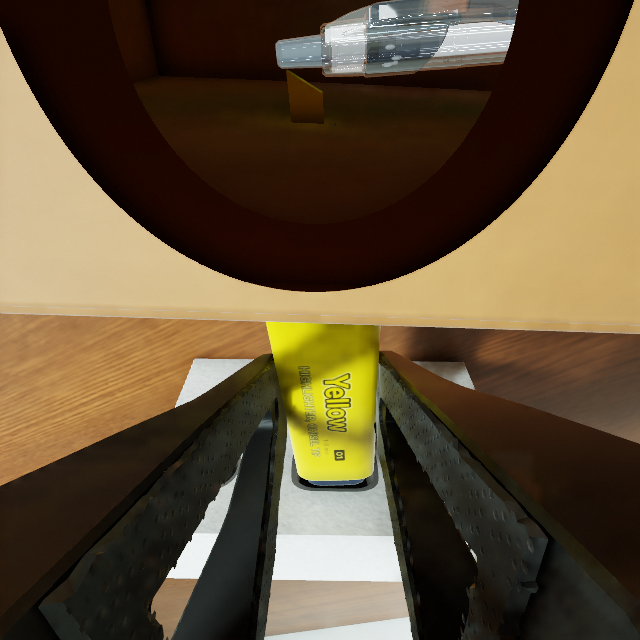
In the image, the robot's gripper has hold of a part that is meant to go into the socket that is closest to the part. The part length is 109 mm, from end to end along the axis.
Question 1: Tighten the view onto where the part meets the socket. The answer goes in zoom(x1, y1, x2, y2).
zoom(220, 300, 460, 540)
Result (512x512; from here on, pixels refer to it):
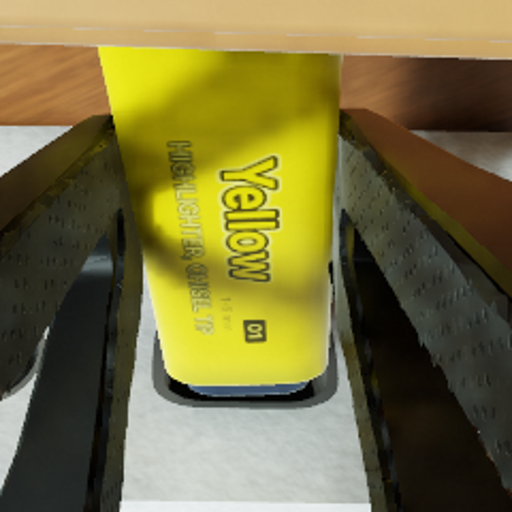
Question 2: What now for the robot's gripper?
Tilt the part's tail end 4° to the right, pivoting on its leading end. Move the part 1 mm to the left and 3 mm away from the viewer. Then push it straight in.
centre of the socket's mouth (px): (244, 355)
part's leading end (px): (247, 368)
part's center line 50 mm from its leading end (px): (229, 140)
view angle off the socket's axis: 29°
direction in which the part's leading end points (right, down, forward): [0.07, 0.78, 0.62]
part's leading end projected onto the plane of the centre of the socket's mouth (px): (247, 374)
